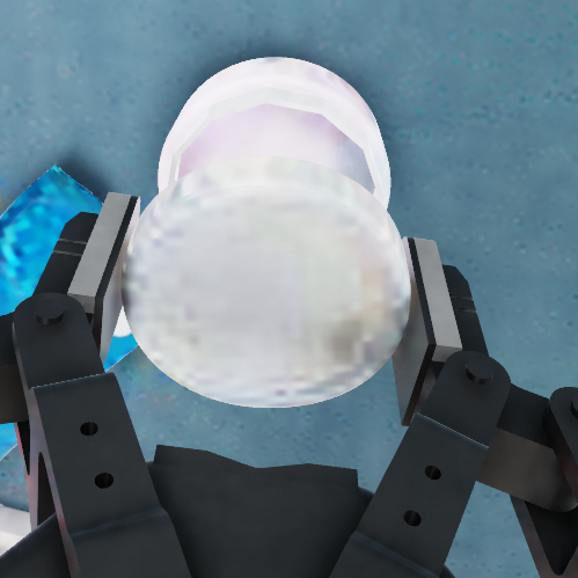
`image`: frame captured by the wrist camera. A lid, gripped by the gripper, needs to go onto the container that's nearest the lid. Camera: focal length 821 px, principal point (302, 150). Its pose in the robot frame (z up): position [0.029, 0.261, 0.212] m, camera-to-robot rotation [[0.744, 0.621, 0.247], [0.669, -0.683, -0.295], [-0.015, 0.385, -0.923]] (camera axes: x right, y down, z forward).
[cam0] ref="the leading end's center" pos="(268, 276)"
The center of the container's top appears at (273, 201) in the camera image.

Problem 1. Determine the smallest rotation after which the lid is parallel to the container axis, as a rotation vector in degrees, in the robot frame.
[-5, -5, 0]
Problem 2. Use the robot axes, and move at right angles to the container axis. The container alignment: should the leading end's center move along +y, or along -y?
+y
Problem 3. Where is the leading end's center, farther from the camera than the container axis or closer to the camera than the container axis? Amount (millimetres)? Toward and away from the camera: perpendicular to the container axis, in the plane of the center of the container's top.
2.9 mm farther
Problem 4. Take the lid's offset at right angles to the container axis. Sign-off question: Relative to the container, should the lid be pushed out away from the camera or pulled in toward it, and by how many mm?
In toward the camera, 2.9 mm
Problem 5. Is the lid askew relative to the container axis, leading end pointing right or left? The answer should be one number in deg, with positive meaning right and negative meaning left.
-1
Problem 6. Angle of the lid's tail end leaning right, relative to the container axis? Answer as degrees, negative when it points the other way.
1
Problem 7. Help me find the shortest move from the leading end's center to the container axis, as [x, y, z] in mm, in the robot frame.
[-2.1, 2.1, 0.0]
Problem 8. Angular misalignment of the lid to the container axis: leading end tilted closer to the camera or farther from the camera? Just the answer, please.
closer
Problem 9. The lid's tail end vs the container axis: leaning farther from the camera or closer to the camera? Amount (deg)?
7 degrees farther
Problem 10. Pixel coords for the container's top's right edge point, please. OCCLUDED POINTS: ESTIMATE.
(382, 212)
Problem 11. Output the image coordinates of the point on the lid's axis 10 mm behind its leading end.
(265, 307)
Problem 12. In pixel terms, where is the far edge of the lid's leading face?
(257, 379)
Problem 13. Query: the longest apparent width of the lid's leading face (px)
279
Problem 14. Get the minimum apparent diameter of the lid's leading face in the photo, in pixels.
223
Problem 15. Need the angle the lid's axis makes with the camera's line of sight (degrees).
38
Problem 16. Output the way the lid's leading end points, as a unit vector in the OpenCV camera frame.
[0.01, -0.49, 0.87]
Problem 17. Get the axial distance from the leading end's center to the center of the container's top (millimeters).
30.4
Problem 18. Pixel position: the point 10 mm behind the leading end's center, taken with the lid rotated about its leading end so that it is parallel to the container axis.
(265, 302)
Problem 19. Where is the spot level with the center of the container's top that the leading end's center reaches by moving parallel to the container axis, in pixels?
(274, 212)
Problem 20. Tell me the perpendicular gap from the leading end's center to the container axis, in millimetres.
3.0
